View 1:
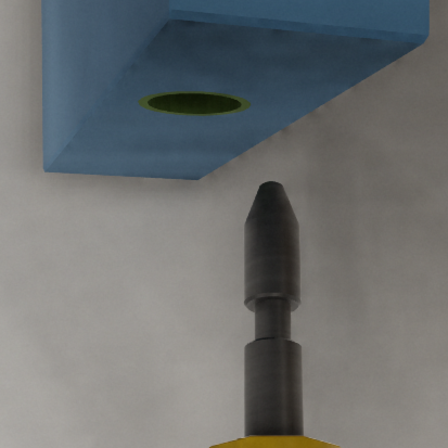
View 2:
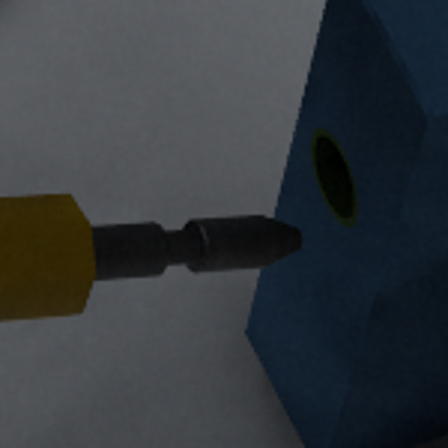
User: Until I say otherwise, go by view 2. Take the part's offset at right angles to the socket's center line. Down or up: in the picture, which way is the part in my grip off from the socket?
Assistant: down
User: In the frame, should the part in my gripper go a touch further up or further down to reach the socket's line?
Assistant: up
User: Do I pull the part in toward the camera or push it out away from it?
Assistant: Push it out away from the camera, 6 mm.
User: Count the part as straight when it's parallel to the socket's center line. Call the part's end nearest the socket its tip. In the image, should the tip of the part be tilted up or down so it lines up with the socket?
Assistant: up
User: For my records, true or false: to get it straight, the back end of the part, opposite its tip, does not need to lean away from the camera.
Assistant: False
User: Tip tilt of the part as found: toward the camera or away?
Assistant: As found, the tip is tilted 13° away from the camera.
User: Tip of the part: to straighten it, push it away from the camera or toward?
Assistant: Toward
